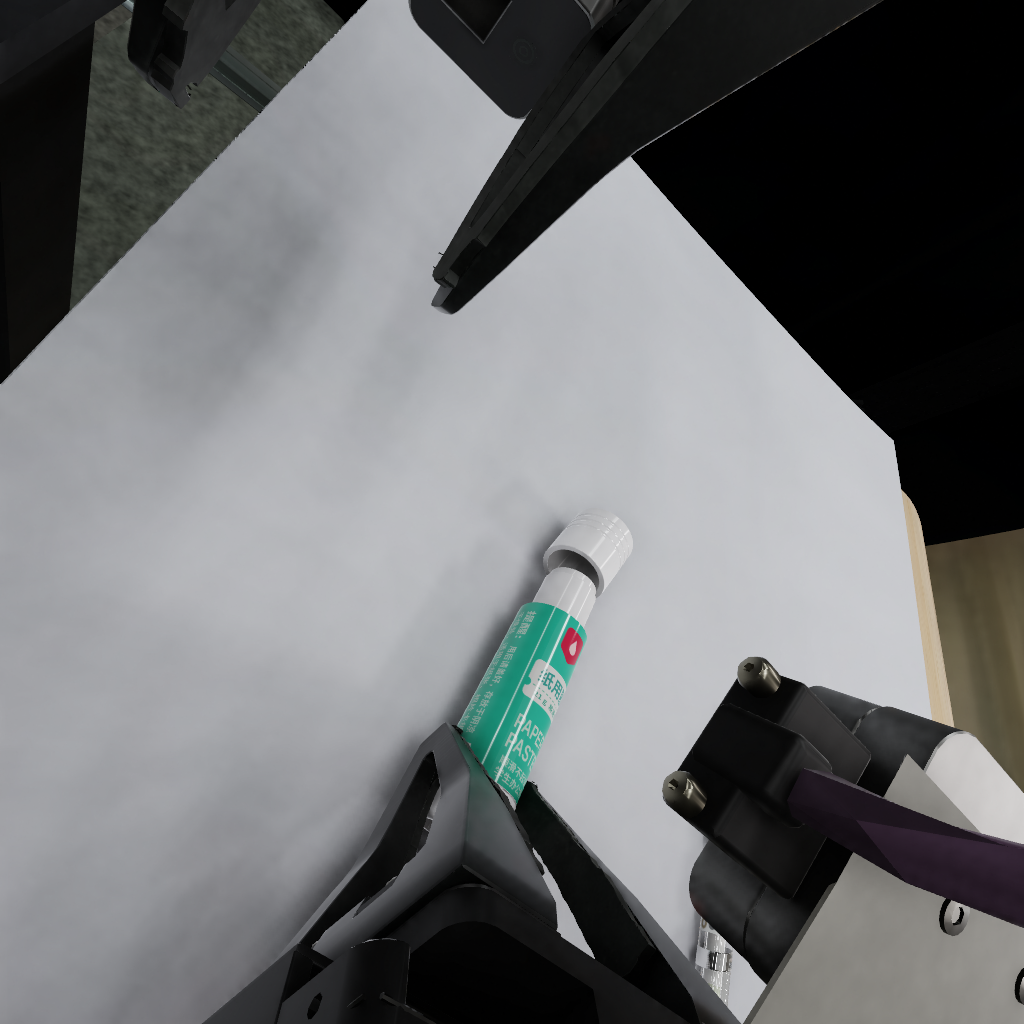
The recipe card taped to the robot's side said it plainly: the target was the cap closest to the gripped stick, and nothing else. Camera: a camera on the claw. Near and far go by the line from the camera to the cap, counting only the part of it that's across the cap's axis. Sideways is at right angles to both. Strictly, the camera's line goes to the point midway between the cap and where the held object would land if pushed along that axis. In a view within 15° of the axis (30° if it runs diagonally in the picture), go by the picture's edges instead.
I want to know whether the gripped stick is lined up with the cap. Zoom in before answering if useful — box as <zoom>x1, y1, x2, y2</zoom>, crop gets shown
<zoom>380, 440, 690, 750</zoom>
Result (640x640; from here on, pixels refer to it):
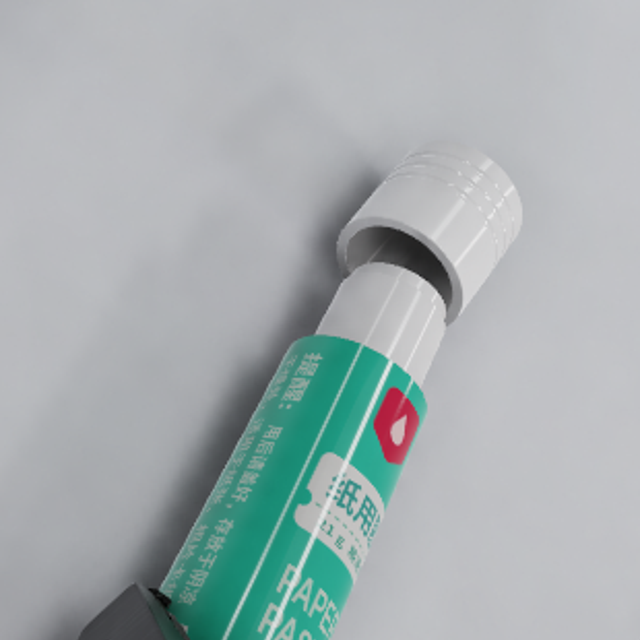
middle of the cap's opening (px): (397, 275)
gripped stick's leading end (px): (398, 297)
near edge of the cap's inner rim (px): (422, 243)
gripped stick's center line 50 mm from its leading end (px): (276, 549)
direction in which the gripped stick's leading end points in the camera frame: [0.42, -0.67, 0.61]
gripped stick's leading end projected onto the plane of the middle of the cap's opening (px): (407, 284)
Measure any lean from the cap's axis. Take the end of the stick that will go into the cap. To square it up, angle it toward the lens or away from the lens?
Away from the lens
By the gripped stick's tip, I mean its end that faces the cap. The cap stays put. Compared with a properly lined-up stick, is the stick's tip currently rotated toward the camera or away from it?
The tip is rotated 5° toward the camera.
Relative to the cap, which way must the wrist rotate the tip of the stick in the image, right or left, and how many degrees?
Right, 10 degrees
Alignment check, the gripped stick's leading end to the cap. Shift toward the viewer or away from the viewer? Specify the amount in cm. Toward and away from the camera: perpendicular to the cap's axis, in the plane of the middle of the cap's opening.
toward, 0.04 cm
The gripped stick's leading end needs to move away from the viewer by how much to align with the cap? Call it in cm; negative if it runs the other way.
-0.04
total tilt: 11 deg
